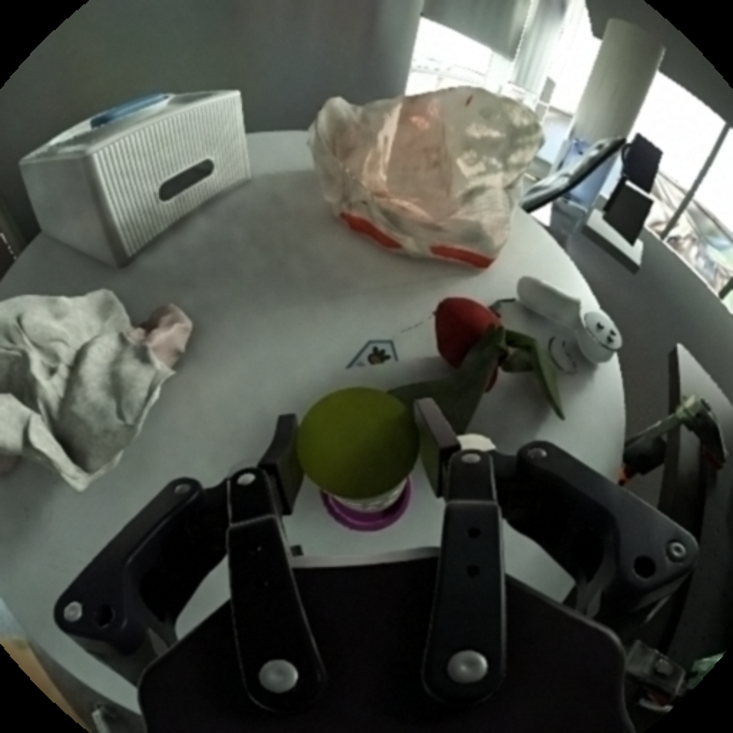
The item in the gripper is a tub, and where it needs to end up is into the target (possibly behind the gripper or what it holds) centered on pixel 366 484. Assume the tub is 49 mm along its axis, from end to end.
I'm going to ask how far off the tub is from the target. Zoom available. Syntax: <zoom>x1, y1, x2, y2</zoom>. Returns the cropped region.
<zoom>290, 410, 440, 560</zoom>
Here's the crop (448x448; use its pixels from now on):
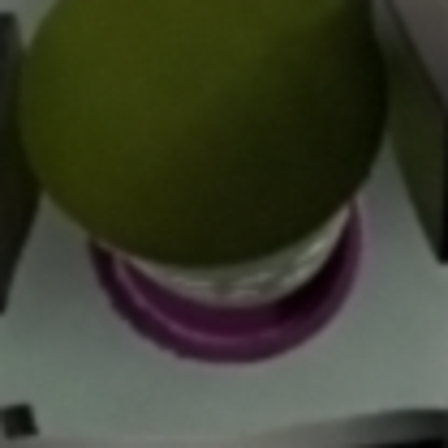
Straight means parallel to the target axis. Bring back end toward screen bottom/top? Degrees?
Toward screen bottom, 5°
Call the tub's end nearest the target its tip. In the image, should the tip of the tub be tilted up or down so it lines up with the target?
up
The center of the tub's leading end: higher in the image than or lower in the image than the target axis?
higher
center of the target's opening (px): (228, 225)
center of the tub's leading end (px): (232, 204)
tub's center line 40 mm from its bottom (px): (220, 114)
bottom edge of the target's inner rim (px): (228, 342)
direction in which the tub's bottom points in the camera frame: [0.04, 0.62, 0.79]
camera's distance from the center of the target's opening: 17.1 cm
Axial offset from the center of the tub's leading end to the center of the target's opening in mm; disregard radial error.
Can't tell exactly from nearly end-on: about 0 to 15 mm. A side view would settle it.
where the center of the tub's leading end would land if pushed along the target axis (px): (227, 213)
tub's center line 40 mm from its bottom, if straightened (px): (274, 137)
